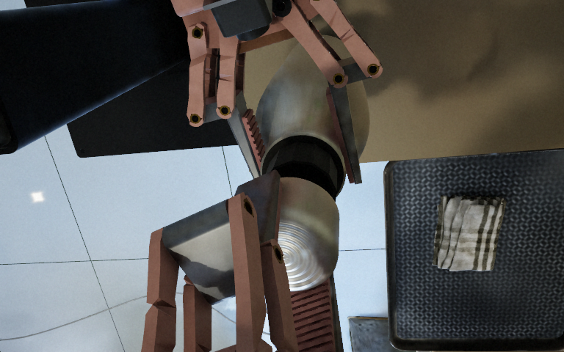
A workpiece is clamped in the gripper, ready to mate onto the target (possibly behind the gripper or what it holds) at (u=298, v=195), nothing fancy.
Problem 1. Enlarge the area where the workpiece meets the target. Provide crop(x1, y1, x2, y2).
crop(210, 110, 370, 270)
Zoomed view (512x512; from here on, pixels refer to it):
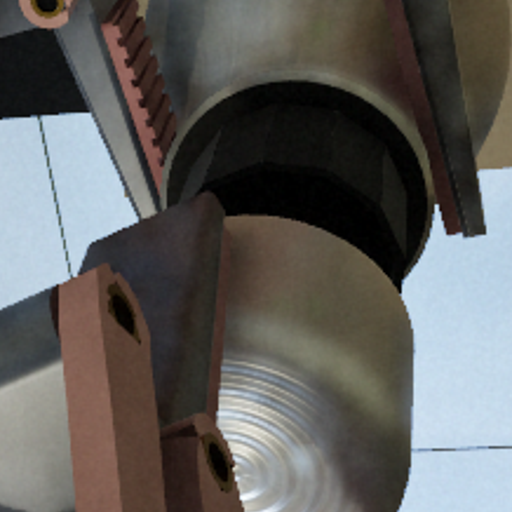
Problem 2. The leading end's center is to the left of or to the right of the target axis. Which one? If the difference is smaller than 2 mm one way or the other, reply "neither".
neither
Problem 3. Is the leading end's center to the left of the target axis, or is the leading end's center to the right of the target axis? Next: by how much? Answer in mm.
Left, 0.3 mm
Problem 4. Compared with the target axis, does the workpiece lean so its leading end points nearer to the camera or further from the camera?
Nearer
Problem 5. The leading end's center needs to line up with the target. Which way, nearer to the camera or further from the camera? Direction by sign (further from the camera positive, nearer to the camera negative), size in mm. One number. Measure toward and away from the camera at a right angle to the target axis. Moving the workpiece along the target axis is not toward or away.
-1.8
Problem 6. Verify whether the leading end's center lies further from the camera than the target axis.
Yes
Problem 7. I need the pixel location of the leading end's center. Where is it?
[268, 336]
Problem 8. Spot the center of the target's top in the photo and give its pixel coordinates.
[282, 274]
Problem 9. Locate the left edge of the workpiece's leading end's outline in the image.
[127, 304]
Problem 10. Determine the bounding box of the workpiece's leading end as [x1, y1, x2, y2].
[126, 213, 414, 447]
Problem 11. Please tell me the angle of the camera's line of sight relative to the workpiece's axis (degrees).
39°
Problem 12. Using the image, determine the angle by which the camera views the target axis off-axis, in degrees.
28°
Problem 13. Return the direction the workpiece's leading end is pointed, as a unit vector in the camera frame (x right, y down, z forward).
[0.19, -0.53, 0.82]
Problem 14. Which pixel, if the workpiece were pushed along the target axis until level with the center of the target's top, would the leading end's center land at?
[278, 283]
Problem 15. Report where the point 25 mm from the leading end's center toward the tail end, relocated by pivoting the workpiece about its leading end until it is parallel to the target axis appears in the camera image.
[251, 427]
